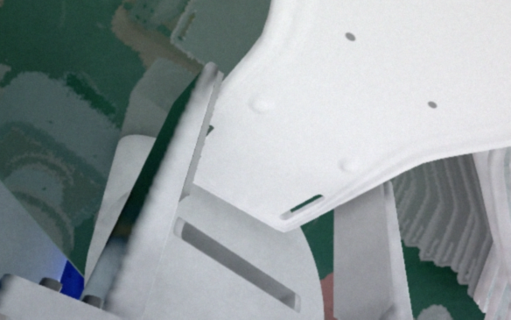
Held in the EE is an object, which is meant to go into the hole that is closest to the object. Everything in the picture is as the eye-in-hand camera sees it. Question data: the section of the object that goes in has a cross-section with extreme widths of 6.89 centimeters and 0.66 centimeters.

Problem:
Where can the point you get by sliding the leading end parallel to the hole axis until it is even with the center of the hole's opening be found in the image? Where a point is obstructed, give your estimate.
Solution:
[202, 208]
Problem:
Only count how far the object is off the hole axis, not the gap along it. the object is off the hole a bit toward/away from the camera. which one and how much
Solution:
toward, 7.7 mm
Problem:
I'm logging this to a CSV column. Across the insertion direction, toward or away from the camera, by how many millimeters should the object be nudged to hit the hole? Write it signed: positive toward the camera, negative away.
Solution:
-7.7
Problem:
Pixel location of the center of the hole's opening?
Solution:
[242, 268]
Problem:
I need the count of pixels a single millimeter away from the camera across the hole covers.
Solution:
1.5
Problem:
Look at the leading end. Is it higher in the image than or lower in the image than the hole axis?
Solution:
higher
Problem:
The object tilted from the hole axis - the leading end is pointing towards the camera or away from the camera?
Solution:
away
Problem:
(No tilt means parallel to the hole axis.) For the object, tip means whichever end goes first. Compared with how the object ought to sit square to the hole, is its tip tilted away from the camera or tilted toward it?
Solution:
Away from the camera
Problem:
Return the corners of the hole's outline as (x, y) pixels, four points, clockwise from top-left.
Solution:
[184, 221], [295, 293], [294, 309], [180, 237]
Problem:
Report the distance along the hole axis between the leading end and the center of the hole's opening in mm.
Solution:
15.4 mm
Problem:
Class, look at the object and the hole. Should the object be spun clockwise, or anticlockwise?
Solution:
clockwise
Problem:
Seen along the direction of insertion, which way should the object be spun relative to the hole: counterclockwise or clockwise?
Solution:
It should be spun clockwise.
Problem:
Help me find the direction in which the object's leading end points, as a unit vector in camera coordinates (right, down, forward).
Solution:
[-0.58, 0.50, 0.64]
